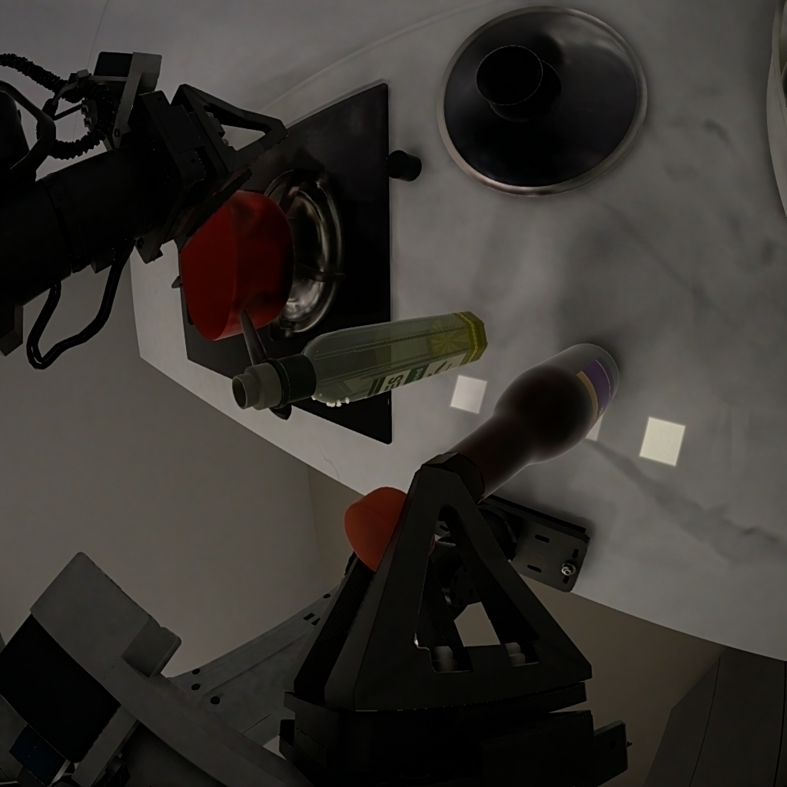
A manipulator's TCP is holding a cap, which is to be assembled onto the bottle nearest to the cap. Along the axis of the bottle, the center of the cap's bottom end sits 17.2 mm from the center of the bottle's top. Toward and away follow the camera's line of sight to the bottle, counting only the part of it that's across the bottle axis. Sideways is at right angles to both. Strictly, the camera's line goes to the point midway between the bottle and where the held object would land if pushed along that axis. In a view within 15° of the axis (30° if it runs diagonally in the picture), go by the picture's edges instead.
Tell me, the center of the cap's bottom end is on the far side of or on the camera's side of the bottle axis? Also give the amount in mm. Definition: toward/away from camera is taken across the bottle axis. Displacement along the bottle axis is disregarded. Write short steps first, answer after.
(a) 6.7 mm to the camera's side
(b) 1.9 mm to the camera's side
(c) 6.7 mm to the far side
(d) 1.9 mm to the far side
Leading end at (401, 523), bottle at (440, 493)
Gap along the axis ≈ 17.2 mm
Pushed straight on, it lands at (431, 501)
Its miss has a component of 12.4 px away from the camera
Scale that way ≈ 1.84 px/mm
Offset = 12.4 / 1.84 = 6.7 mm
So: c
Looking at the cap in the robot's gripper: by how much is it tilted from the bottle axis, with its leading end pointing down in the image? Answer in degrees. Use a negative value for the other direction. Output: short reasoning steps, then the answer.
Leading end at (401, 523)
10 mm back along its center line: (382, 537)
If it were straight, that would be at (381, 536)
The difference has a component of 1.0 px down in the image
At about 2.98 px/mm, that's 1.0 / 2.98 = 0.3 mm
Its rear end leans asin(0.3 / 10) = 2° that way, so its leading end points up in the image
So: -2
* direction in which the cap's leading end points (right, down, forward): [0.66, -0.28, 0.70]
